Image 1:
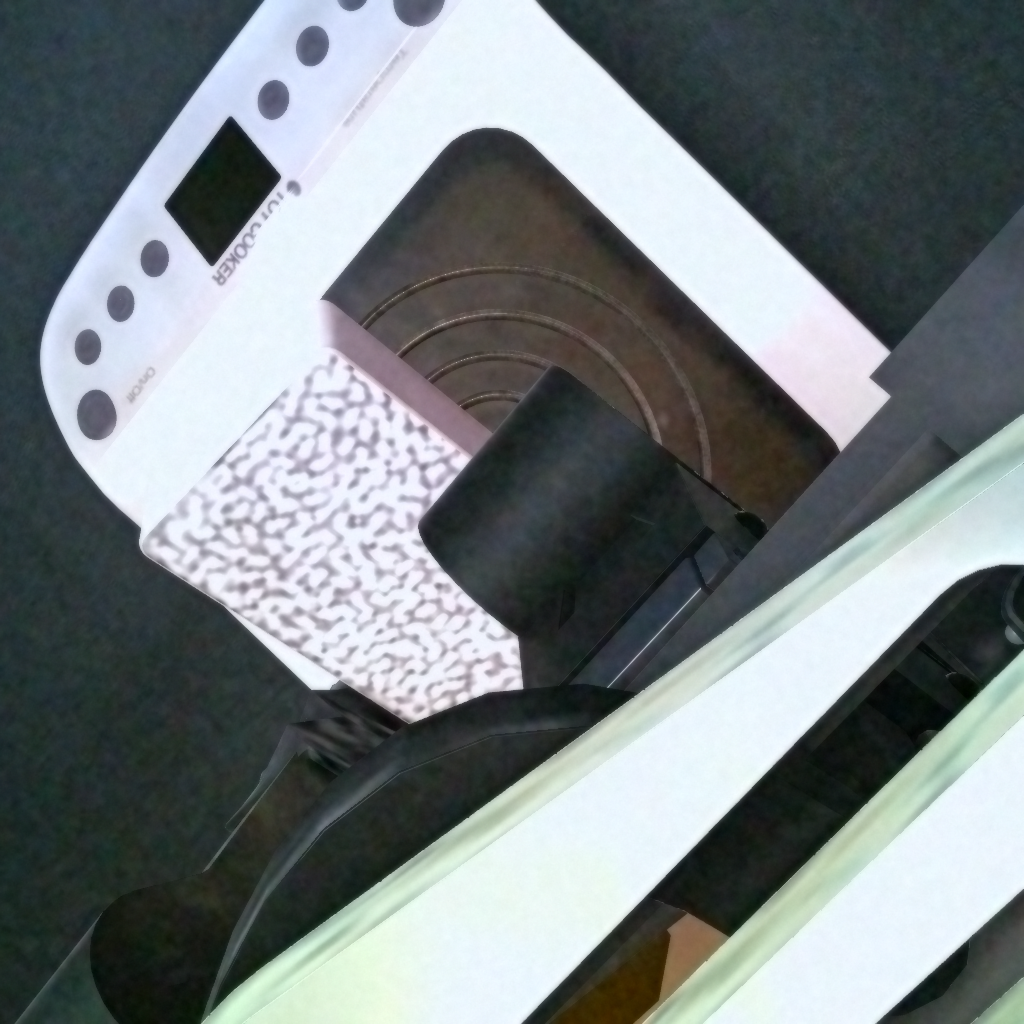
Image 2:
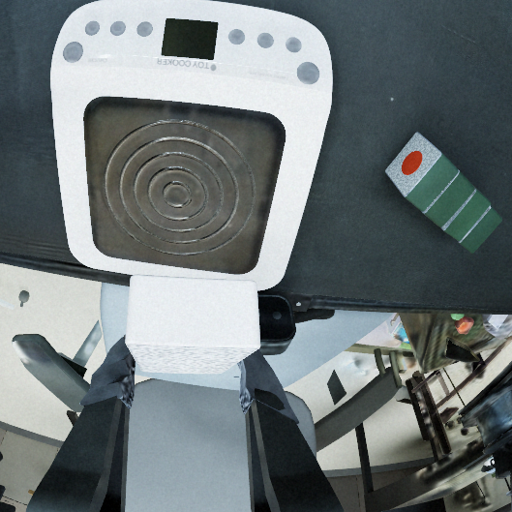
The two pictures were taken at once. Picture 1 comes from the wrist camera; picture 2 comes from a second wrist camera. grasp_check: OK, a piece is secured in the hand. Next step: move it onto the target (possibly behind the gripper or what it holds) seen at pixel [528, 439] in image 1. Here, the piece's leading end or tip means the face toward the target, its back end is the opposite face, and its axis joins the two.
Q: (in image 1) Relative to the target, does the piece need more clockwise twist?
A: No.
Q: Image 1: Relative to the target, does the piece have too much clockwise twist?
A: Yes.
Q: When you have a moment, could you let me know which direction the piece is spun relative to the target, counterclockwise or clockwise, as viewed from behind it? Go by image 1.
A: Clockwise
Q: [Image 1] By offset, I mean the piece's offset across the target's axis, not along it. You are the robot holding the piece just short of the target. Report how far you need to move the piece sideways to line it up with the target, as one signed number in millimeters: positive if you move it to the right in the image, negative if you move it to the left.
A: -2.8 mm
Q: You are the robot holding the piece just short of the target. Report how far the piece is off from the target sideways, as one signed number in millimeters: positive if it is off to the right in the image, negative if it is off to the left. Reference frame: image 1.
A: +2.8 mm
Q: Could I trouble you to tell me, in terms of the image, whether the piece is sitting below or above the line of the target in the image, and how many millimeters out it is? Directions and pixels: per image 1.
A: Above, 7.1 mm
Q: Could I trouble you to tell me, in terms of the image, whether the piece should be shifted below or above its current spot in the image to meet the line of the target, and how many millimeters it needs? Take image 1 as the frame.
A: Below, 7.1 mm
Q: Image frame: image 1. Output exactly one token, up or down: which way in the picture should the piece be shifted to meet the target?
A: down
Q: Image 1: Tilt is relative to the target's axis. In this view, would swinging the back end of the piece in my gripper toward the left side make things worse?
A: No
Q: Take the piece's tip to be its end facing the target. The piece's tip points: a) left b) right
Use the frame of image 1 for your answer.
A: a
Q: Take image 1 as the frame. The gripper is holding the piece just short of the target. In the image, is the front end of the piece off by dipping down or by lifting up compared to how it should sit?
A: up
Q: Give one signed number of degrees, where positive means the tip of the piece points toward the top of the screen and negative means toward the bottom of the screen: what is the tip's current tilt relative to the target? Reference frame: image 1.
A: 11
